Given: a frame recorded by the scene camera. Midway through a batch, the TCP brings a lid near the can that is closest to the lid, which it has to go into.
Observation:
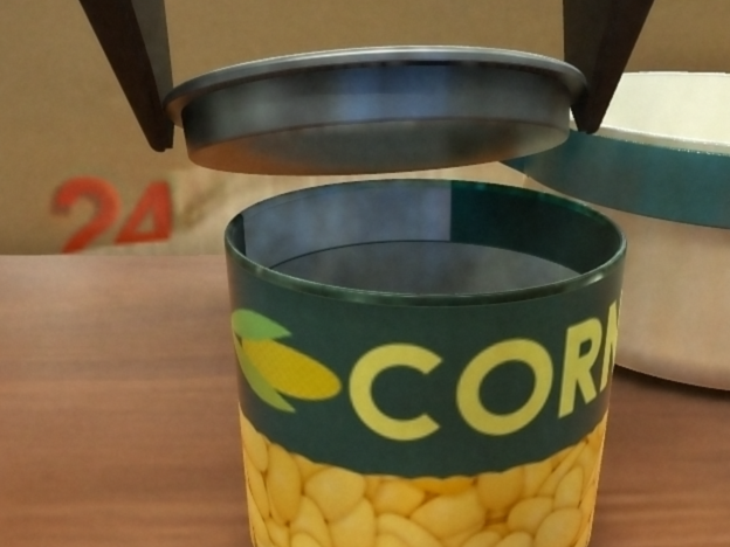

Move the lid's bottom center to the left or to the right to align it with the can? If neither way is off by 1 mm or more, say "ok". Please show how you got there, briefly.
Bottom at [382, 153], can at [426, 226]
Gap along the axis ≈ 10.4 mm
Pushed straight in, it lands at [382, 216]
Its miss has a component of 44.3 px to the left
Scale that way ≈ 6.16 px/mm
Offset = 44.3 / 6.16 = 7.2 mm
Final answer: right
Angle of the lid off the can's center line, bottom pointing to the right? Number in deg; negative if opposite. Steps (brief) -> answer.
Bottom at [382, 153]
10 mm back along its center line: [377, 88]
If it were straight, that would be at [381, 88]
The difference has a component of 4.7 px to the left
At about 6.4 px/mm, that's 4.7 / 6.4 = 0.7 mm
Its upper end leans asin(0.7 / 10) = 4° that way, so its bottom points to the right
Final answer: 4
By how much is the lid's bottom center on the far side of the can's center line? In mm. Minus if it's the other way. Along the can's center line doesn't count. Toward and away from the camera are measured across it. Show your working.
Bottom at [382, 153], can at [426, 226]
Gap along the axis ≈ 10.4 mm
Pushed straight in, it lands at [382, 216]
Its miss has a component of 9.0 px further from the camera
Scale that way ≈ 1.72 px/mm
Offset = 9.0 / 1.72 = 5.2 mm
Final answer: 5.2
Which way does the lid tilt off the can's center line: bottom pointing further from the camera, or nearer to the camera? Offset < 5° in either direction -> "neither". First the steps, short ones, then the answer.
If it were straight, the lid would be seen about 78° from end-on
It's seen about 97° from end-on
Its upper end leans 97 - 78 = 19° further from the camera, so its bottom points nearer to the camera
Final answer: nearer
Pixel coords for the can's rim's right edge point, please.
[619, 228]
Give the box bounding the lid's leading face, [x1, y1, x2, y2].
[189, 119, 569, 176]
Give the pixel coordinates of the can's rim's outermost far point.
[423, 180]
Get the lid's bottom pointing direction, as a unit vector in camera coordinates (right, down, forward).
[0.07, 0.99, 0.13]
